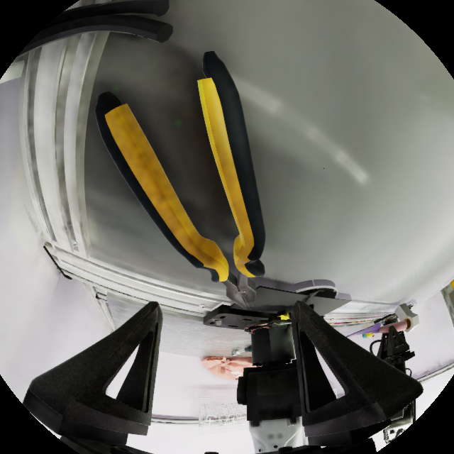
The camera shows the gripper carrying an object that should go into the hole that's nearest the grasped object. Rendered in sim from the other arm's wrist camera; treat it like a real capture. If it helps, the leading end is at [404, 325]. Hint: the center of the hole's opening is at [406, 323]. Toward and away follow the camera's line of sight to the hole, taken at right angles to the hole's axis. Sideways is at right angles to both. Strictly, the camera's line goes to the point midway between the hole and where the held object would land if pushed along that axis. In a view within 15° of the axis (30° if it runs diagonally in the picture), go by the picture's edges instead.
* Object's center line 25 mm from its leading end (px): [398, 326]
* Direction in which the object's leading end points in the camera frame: [0.99, 0.04, -0.13]
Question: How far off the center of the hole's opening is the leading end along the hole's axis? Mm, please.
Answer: Hard to tell from this far: probably 0 to 29 mm. A closer look would help.
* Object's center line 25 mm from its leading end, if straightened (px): [399, 327]
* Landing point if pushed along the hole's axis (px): [406, 323]
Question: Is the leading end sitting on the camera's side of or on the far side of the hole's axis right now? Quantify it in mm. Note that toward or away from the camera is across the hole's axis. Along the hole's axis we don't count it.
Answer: Unclear from this view: probably between 8.0 mm to the camera's side and 7.0 mm to the far side. I'd look again from closer, or from another side.
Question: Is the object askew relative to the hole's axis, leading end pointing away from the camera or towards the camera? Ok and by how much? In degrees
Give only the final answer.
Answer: 9° towards
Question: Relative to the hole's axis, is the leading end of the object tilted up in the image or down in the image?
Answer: Down
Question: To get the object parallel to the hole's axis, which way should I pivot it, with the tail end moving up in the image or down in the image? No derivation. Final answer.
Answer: Down
